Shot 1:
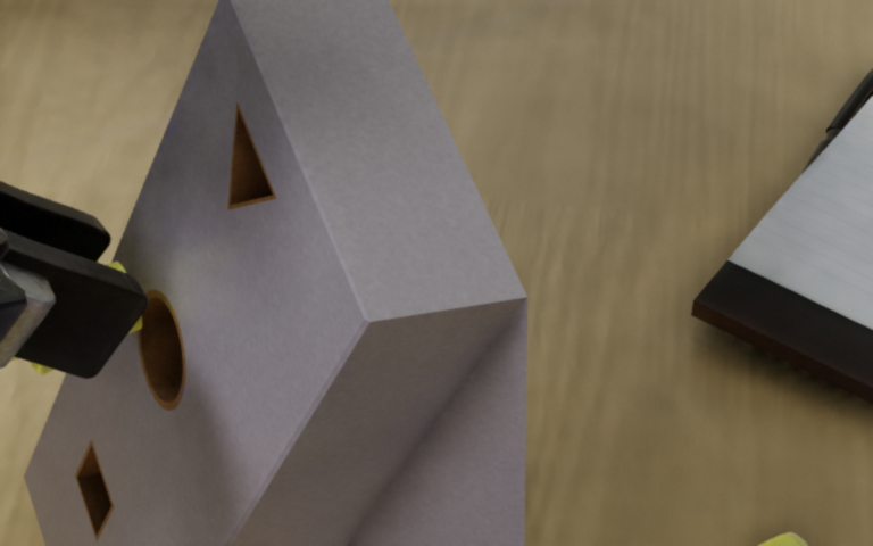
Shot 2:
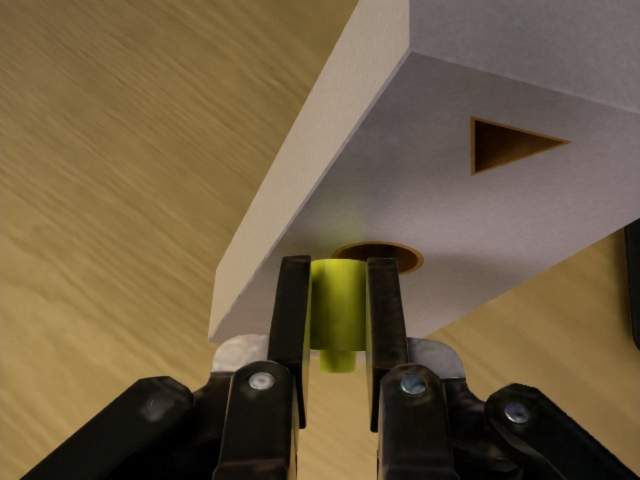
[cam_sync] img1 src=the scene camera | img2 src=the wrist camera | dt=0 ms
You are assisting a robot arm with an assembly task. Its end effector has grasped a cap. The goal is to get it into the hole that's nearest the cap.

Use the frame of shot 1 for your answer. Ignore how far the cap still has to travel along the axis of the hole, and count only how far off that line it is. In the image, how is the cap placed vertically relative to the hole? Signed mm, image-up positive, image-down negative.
+12.1 mm
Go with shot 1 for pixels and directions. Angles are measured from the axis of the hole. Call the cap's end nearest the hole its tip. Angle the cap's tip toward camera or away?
away
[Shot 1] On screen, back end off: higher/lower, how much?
Lower, 12°
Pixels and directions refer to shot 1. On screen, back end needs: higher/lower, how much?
Higher, 12°
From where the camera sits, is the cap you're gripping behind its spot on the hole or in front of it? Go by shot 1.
Behind
